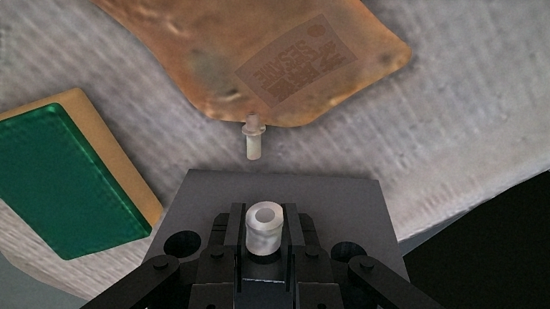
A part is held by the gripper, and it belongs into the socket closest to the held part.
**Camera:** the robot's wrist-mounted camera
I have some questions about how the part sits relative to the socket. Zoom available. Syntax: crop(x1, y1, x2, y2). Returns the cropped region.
crop(200, 190, 300, 290)
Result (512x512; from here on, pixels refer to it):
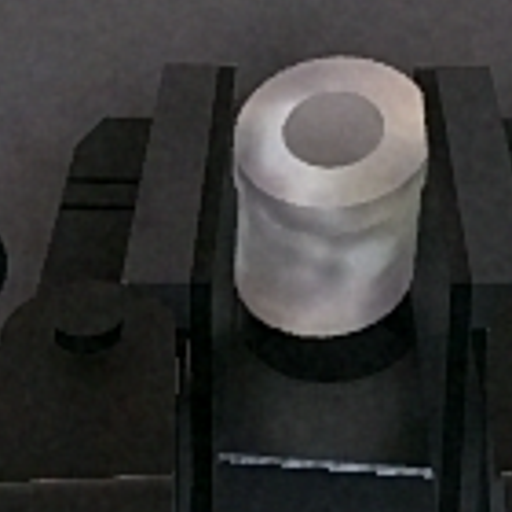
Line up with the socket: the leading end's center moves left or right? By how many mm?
Right, 1.1 mm
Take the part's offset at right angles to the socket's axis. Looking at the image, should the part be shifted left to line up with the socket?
No
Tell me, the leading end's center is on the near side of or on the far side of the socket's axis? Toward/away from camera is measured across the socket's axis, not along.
Near side
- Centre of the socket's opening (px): (331, 305)
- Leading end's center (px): (320, 274)
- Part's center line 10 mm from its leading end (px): (326, 197)
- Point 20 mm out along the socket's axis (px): (332, 149)
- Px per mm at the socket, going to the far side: 7.9
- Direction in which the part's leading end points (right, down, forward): [-0.07, 0.83, 0.55]
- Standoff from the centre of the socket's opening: 8.1 mm
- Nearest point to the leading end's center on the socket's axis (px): (331, 244)
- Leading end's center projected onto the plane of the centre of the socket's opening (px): (320, 335)
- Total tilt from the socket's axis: 3°
